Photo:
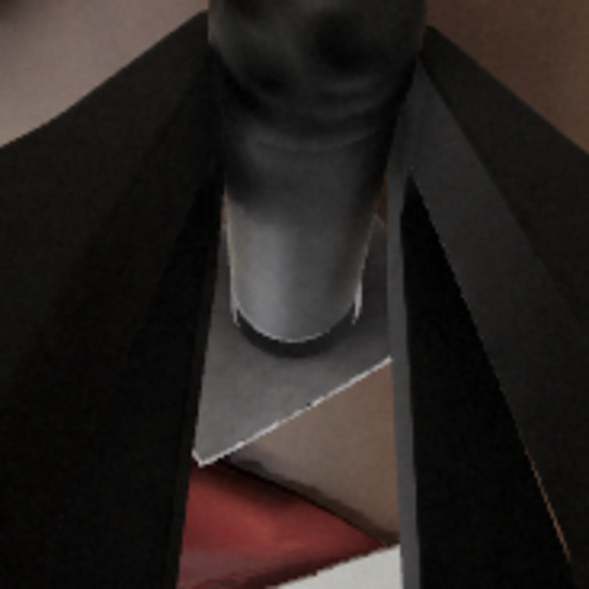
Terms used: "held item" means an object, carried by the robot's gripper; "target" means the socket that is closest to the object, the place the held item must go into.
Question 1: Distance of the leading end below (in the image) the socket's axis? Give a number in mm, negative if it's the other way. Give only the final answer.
0
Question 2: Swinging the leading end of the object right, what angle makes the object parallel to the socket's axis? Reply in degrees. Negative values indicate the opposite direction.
+1
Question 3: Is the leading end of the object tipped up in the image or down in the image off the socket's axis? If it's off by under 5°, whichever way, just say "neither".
Down
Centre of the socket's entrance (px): (296, 296)
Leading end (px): (292, 294)
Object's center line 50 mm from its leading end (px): (308, 51)
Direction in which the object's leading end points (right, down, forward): [-0.08, 0.61, 0.79]
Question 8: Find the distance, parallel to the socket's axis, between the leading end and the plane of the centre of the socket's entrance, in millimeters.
Hard to tell from nearly end-on: roughly 0 to 5 mm. A side view would help.
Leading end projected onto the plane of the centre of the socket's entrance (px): (292, 296)
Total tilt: 15°
